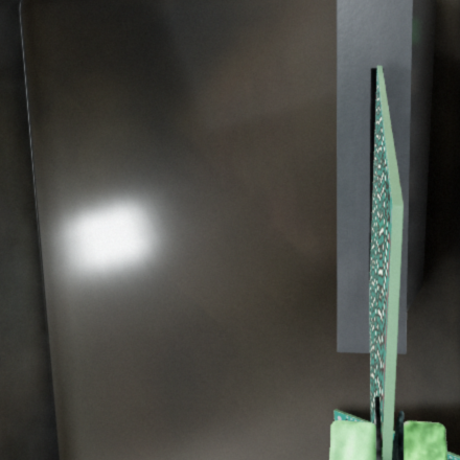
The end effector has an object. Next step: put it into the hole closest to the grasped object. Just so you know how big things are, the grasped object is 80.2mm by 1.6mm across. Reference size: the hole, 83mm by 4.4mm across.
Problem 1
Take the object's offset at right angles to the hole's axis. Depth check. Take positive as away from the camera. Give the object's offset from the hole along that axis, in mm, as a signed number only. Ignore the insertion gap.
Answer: -4.3
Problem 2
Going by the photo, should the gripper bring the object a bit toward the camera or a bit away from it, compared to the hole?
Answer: A bit away from the camera, 4.3 mm.
